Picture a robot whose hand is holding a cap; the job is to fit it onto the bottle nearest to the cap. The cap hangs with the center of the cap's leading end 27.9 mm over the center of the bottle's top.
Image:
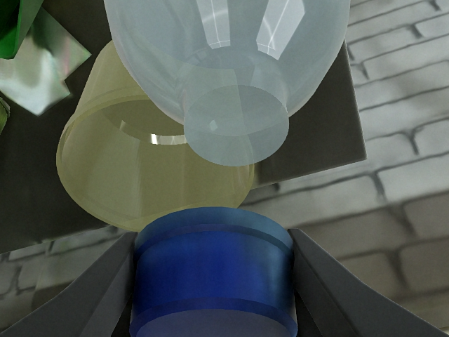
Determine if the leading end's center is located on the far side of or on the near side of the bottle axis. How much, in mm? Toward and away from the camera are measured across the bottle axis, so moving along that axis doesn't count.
Far side, 12.3 mm
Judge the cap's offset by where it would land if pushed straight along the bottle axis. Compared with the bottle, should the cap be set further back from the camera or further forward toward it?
Further forward
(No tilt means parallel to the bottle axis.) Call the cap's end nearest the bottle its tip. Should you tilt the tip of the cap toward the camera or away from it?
away
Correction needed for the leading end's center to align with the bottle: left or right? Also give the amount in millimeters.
Right, 6.4 mm
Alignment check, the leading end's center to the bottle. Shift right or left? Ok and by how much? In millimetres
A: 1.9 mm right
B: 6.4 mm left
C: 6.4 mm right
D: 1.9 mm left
C
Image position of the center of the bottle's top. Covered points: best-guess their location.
(236, 128)
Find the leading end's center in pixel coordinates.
(214, 252)
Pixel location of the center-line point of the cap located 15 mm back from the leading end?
(213, 317)
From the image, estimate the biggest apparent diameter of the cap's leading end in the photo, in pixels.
158 px
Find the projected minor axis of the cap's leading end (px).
82 px
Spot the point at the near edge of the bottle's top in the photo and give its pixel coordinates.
(235, 84)
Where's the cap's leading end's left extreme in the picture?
(135, 254)
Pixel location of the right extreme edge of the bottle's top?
(289, 126)
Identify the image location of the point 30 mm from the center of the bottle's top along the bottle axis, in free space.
(243, 224)
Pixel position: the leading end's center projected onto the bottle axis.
(242, 216)
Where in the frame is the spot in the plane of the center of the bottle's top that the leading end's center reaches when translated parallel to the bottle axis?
(212, 165)
